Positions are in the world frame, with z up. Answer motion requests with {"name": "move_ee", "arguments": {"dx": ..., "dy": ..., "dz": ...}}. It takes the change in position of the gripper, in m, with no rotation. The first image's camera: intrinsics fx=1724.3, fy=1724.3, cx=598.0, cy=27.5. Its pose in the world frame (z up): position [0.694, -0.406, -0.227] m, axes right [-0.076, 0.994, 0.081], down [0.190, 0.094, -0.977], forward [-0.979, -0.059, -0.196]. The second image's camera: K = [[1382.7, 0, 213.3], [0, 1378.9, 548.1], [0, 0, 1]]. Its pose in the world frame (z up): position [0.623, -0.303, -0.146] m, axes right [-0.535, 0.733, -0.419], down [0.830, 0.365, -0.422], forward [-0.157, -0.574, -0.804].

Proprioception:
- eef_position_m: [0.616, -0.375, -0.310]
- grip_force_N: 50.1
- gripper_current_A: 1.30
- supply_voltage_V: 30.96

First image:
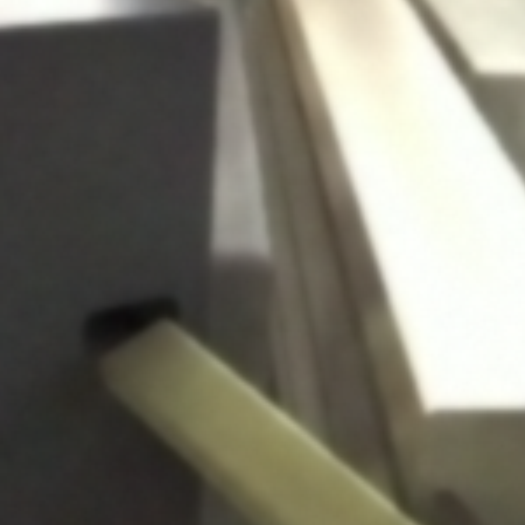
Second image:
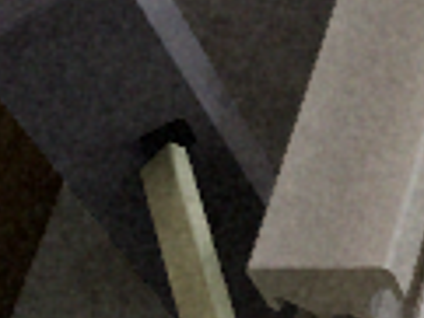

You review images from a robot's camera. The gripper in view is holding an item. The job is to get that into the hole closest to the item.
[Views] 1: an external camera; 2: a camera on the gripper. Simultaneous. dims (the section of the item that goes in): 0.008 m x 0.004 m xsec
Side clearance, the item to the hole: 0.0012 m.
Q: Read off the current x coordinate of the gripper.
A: 0.616 m
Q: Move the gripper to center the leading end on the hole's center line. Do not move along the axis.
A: {"name": "move_ee", "arguments": {"dx": -0.001, "dy": 0.001, "dz": 0.001}}
